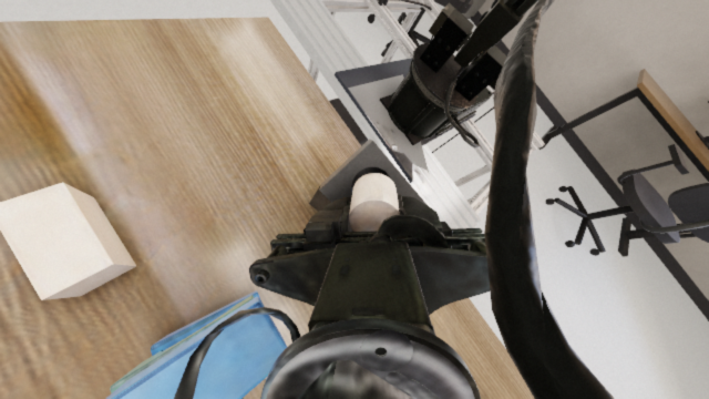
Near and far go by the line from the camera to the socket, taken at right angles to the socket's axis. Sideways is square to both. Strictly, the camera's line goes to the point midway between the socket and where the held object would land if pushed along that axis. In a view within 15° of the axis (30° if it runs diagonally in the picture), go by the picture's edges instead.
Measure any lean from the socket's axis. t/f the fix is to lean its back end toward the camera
true

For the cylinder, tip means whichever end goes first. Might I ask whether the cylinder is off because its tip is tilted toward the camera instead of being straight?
Yes

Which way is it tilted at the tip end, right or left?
right

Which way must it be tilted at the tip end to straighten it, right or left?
left

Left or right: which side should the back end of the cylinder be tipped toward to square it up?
Right
